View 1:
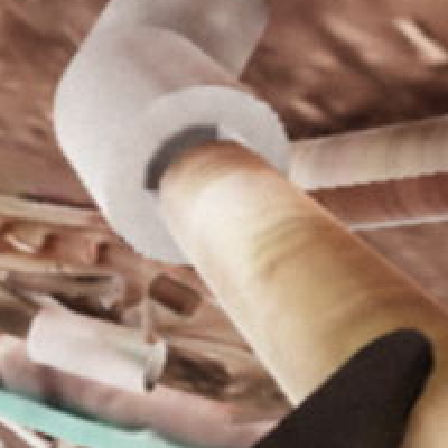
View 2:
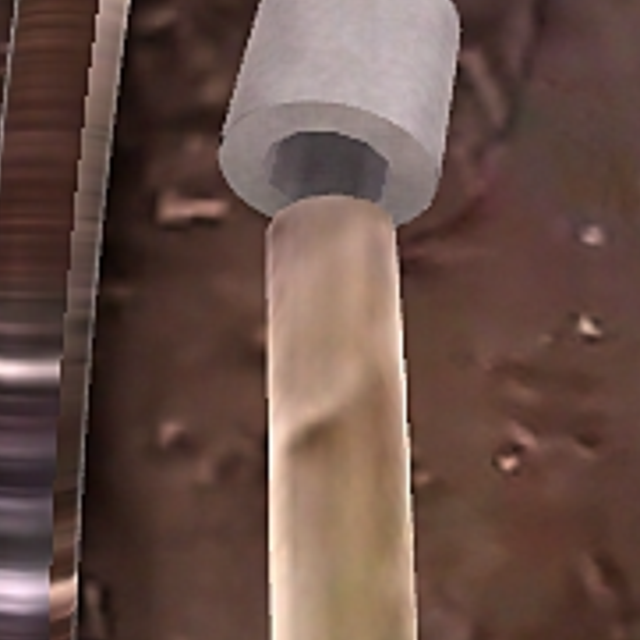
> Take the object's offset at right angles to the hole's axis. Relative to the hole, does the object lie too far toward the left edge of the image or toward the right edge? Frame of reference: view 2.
It lies too far toward the right edge.
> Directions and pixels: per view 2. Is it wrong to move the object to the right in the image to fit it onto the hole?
Yes
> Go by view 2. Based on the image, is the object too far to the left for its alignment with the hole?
No
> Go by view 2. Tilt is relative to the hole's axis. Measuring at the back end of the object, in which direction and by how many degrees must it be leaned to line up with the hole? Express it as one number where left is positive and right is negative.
+10°
